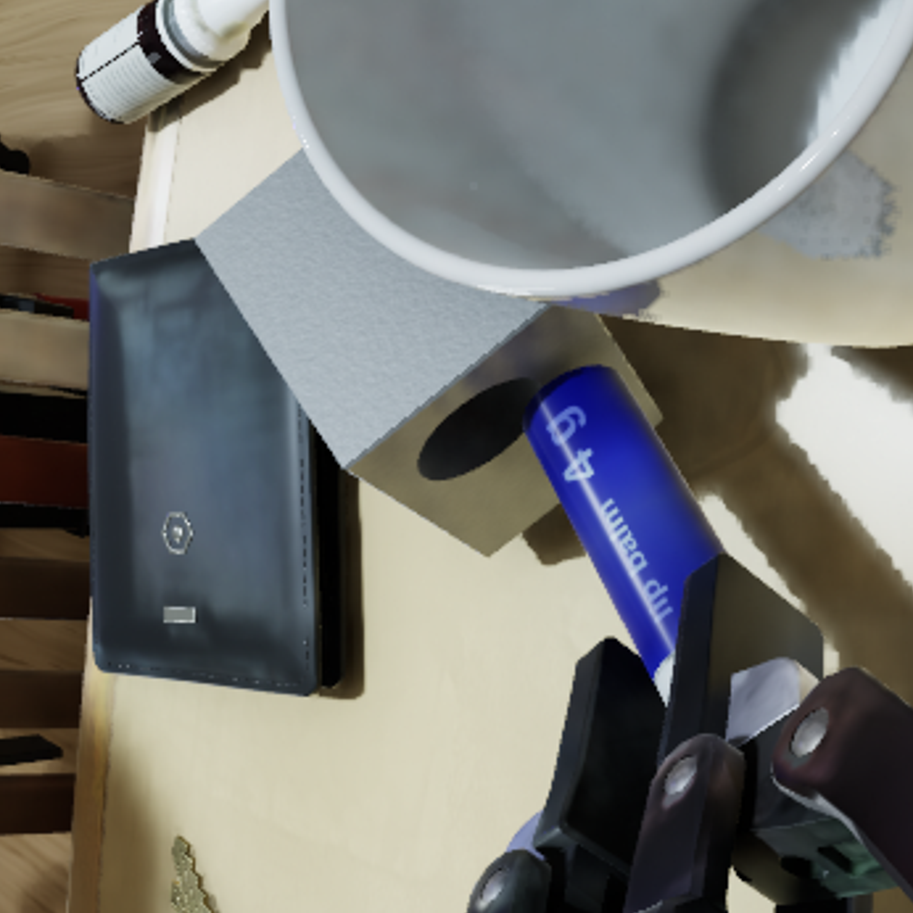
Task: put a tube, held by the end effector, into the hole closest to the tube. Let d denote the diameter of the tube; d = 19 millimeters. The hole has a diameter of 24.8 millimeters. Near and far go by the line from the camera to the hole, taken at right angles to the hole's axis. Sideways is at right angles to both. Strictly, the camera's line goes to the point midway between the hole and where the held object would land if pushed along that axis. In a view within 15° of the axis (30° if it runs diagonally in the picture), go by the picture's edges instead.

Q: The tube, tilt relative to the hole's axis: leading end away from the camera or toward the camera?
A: away
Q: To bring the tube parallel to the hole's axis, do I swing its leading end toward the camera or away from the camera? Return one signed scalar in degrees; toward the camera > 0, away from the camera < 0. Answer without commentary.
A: 12
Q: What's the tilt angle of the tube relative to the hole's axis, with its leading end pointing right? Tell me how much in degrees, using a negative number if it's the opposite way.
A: 8
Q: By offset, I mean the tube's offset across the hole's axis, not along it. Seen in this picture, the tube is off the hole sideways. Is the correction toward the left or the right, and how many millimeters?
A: Toward the left, 14.8 mm
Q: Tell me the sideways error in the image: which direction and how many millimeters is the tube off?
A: Right, 14.8 mm
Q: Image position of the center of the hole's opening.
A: (481, 430)
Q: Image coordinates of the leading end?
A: (573, 403)
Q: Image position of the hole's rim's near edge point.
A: (459, 406)
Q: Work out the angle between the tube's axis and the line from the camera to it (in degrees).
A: 55°
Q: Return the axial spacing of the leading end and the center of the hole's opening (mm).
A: 3.9 mm
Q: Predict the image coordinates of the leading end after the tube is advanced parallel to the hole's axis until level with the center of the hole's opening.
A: (559, 387)
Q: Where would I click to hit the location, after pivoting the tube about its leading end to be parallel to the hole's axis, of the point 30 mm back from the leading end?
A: (679, 539)
